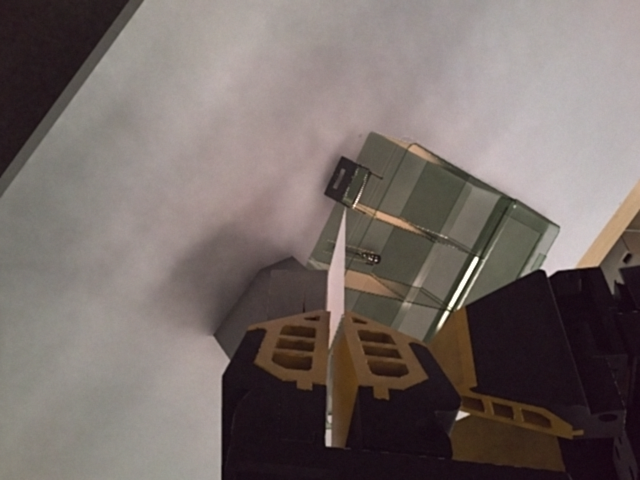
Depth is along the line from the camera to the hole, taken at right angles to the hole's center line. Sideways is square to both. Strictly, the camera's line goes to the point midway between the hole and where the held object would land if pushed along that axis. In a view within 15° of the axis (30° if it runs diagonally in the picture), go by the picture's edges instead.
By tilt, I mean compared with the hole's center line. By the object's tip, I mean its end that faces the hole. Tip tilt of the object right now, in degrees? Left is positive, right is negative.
+10°
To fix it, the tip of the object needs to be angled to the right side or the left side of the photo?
It needs to be angled to the right side.
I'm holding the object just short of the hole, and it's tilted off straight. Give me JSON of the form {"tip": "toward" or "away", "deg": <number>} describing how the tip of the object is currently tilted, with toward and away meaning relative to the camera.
{"tip": "away", "deg": 7}
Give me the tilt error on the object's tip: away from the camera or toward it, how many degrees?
Away from the camera, 7°
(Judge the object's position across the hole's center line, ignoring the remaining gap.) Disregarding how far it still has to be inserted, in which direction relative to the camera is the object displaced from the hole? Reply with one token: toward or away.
toward
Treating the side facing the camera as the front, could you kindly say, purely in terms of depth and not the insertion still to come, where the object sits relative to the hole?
In front of it
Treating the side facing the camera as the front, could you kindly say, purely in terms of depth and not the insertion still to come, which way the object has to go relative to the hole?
Toward the back
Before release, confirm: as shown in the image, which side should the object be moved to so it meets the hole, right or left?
Left
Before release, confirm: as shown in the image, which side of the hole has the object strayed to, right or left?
Right
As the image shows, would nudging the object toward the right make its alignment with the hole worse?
Yes
